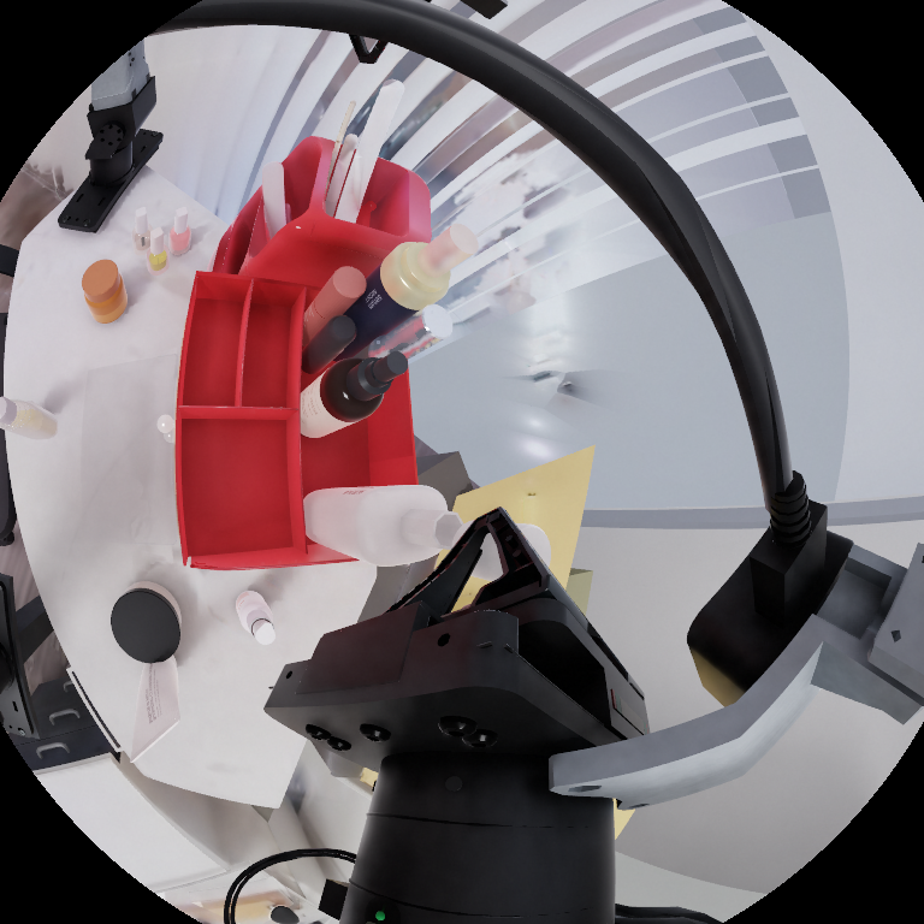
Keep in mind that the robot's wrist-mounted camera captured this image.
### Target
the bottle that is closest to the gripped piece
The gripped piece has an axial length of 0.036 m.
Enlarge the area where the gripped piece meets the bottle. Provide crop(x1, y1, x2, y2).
crop(400, 500, 530, 630)
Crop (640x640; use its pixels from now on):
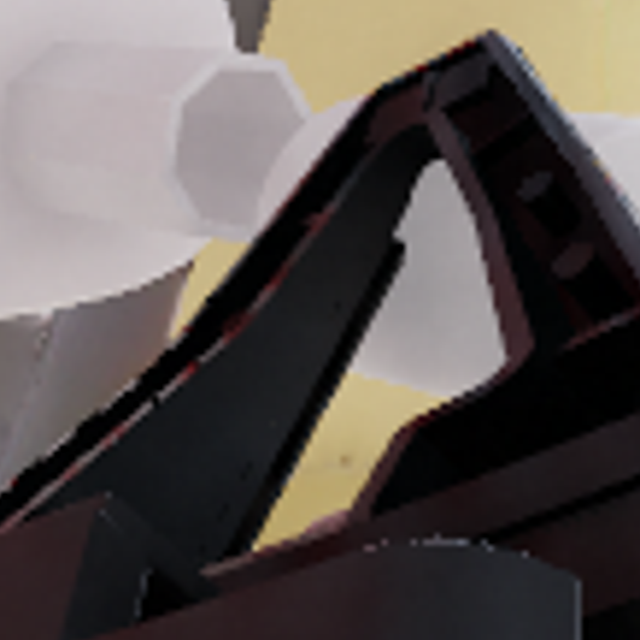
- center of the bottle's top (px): (242, 147)
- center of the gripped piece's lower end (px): (371, 234)
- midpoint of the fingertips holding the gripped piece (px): (534, 188)
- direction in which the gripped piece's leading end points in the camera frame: [-0.55, 0.09, 0.83]
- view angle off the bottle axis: 38°
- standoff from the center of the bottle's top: 22 mm
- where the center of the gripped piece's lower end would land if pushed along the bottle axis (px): (229, 211)

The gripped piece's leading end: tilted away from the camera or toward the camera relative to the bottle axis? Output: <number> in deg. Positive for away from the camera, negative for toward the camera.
7
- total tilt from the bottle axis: 7°
